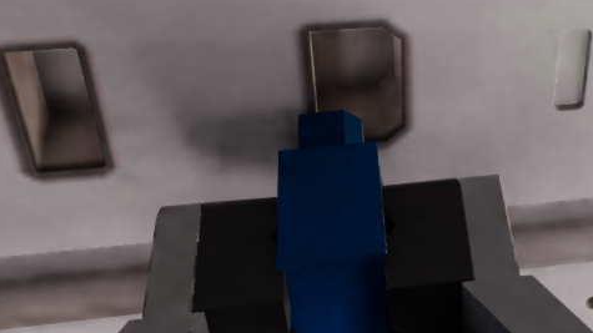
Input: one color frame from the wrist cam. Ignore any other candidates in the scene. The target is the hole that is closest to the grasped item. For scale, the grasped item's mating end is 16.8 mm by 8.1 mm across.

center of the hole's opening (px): (358, 88)
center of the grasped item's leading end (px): (336, 155)
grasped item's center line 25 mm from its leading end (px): (342, 312)
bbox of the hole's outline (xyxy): [309, 28, 403, 145]
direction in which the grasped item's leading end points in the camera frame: [-0.16, -0.59, 0.79]
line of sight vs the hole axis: 42°
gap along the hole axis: 1.5 mm
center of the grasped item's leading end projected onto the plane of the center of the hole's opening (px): (335, 147)
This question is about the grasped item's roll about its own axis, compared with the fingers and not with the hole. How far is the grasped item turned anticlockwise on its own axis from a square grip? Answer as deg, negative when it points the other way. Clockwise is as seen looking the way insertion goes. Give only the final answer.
+2
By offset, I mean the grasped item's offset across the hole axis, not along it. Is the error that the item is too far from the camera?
Yes
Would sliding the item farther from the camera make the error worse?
Yes
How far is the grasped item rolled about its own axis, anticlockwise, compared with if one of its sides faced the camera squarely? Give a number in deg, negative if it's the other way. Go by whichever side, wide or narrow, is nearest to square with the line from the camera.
+5
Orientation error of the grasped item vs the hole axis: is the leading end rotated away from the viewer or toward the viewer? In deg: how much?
0°
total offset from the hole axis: 10.8 mm
